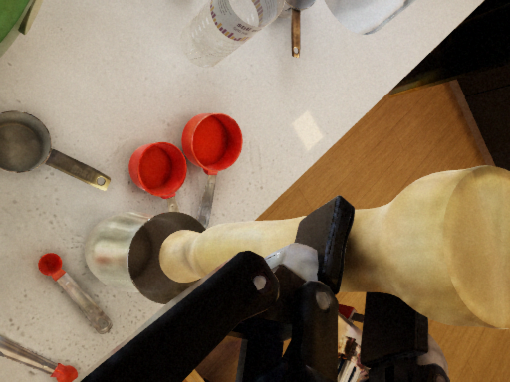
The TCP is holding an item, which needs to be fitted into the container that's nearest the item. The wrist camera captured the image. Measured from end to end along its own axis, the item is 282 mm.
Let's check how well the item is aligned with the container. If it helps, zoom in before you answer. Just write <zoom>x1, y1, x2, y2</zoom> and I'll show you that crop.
<zoom>110, 140, 350, 380</zoom>
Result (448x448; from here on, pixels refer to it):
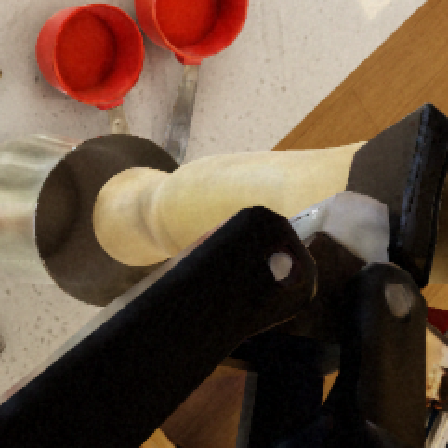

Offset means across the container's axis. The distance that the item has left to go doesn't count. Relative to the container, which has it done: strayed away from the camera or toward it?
toward

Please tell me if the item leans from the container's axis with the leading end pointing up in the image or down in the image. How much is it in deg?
Down, 3°

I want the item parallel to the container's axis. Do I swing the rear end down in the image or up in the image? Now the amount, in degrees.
Down, 3°

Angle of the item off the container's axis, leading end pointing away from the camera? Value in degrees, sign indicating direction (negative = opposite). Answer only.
10

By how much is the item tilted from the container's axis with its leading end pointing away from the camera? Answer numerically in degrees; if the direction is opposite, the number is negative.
10

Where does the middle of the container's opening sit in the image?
(118, 219)

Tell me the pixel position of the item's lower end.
(139, 216)

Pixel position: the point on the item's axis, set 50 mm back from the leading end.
(174, 215)

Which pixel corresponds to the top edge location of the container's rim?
(133, 136)

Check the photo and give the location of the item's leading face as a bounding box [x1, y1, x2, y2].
[92, 168, 185, 264]

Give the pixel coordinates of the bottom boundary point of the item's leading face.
(132, 264)

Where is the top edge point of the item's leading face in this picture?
(147, 169)

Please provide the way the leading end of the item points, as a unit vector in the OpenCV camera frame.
[-0.41, 0.14, 0.90]

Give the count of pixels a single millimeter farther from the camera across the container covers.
2.0

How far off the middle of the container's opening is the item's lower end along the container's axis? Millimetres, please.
26.0 mm

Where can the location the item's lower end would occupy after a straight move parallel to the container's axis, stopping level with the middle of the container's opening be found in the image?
(116, 213)

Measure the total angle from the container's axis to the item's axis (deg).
10°
